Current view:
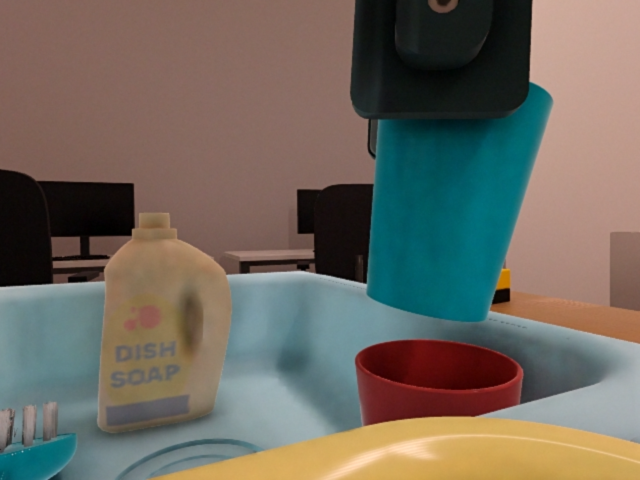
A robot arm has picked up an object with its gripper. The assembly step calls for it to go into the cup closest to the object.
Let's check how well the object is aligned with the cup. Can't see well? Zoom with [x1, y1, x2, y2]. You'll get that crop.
[210, 50, 600, 440]
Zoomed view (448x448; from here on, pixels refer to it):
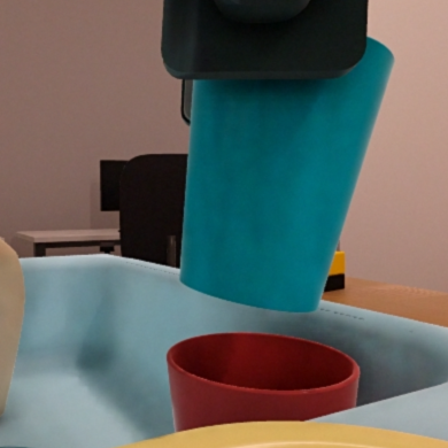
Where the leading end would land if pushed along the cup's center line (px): (246, 355)
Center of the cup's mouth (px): (257, 356)
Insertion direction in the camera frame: [0.01, 1.00, 0.02]
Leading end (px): (245, 292)
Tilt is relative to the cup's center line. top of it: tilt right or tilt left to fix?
left
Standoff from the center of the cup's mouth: 15 mm
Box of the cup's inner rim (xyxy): [172, 333, 351, 390]
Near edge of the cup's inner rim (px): (259, 389)
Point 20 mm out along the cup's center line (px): (257, 269)
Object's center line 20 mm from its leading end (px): (261, 206)
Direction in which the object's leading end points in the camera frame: [-0.16, 0.98, 0.05]
